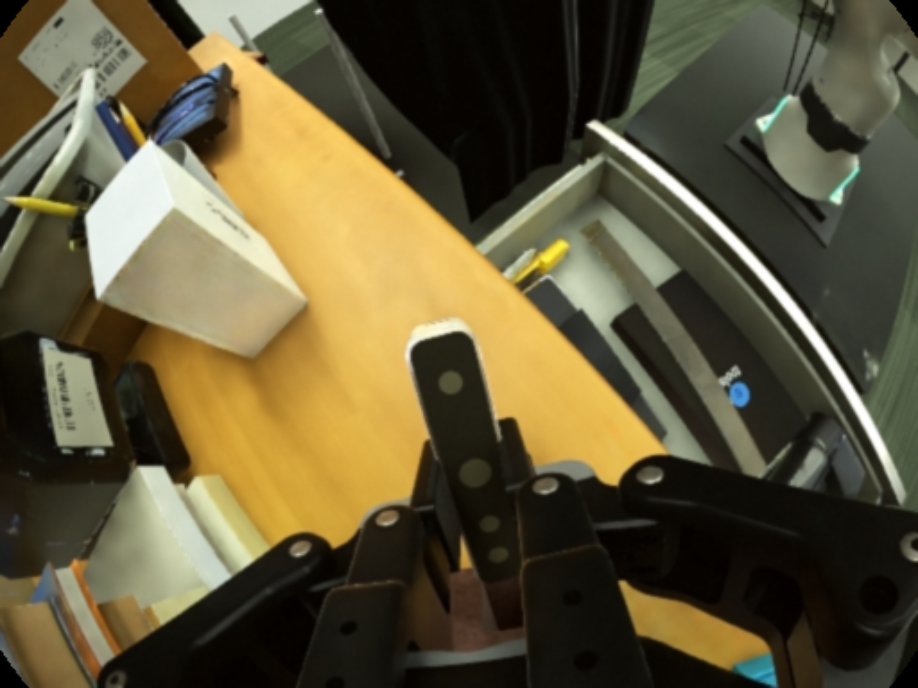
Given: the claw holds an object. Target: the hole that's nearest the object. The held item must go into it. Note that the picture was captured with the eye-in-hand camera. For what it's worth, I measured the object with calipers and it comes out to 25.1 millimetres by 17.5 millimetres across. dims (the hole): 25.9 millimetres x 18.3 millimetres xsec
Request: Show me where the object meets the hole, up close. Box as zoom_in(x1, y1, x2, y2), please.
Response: zoom_in(320, 208, 800, 688)
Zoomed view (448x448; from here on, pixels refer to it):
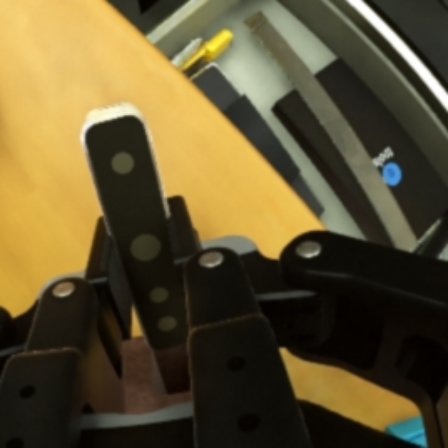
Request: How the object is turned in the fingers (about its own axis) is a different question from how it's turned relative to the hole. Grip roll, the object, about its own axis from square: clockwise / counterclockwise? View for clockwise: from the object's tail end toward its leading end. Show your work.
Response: Across its leading end, its midline runs from (148, 331) to (187, 320)
Square in the fingers, that would run from (148, 329) to (187, 322)
So it's rolled about 6° counterclockwise
=> counterclockwise
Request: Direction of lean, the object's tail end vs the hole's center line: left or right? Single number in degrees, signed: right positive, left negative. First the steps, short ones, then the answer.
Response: Leading end at (167, 326)
50 mm back along its center line: (135, 208)
If it were straight, that would be at (136, 208)
The difference has a component of 1.5 px left
At about 3.33 px/mm, that's 1.5 / 3.33 = 0.5 mm
Its tail end leans asin(0.5 / 50) = 1° that way, so its leading end points right
=> -1
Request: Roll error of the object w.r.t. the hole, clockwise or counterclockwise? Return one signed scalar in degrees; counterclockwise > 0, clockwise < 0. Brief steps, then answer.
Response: Across its leading end, its midline runs from (148, 331) to (187, 320)
Matched to the hole, that would run from (148, 329) to (187, 322)
So it's rolled about 7° counterclockwise
=> +7
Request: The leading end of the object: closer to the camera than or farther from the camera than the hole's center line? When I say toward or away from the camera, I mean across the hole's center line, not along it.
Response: farther
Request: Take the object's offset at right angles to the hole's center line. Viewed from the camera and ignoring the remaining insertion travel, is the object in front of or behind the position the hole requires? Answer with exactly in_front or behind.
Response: behind
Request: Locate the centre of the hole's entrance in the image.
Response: (176, 366)
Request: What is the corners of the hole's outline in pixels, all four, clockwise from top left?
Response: (151, 346), (196, 338), (205, 388), (152, 397)
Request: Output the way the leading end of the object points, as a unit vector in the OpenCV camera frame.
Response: [0.24, 0.95, 0.19]
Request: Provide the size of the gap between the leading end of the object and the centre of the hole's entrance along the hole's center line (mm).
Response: 14.4
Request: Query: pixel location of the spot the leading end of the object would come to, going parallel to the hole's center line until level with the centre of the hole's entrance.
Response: (174, 350)
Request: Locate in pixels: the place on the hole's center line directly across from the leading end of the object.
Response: (169, 342)
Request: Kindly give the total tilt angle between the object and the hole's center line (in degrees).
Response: 1
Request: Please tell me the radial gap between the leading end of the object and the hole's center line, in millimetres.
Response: 8.4
